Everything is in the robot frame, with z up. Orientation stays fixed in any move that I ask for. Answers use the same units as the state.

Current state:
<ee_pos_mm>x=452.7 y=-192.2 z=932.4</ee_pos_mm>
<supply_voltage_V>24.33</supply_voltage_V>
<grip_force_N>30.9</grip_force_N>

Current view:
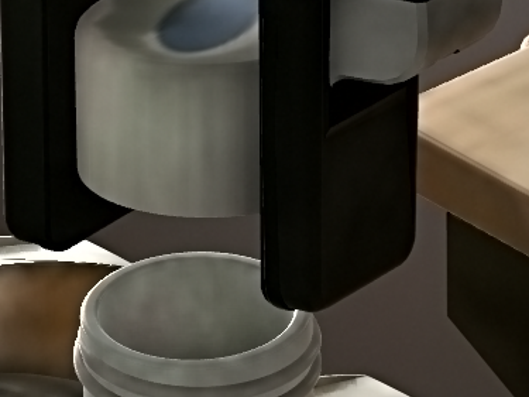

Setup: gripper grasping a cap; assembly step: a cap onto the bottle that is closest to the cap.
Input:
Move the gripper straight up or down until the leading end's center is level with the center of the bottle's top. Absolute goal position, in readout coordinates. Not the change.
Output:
x=452.7 y=-192.2 z=914.5

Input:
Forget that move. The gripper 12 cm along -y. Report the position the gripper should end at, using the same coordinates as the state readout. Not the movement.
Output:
x=452.7 y=-312.2 z=932.4

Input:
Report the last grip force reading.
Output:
30.9 N
